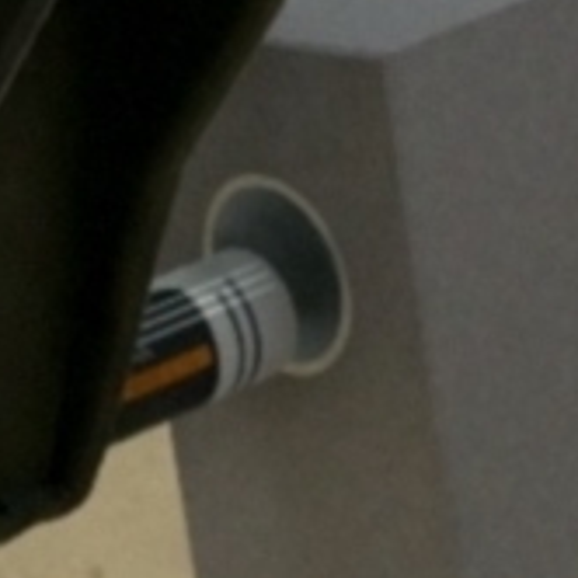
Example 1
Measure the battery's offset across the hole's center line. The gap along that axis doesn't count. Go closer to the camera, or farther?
Closer.
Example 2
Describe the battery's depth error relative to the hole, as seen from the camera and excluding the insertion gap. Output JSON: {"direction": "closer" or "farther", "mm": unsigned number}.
{"direction": "farther", "mm": 2}
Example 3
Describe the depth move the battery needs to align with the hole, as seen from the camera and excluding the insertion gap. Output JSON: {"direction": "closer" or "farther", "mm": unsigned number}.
{"direction": "closer", "mm": 2}
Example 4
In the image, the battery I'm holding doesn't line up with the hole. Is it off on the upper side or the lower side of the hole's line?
lower
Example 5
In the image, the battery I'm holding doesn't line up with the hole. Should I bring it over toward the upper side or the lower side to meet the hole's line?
upper
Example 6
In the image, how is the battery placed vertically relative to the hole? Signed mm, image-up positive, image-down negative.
-2 mm
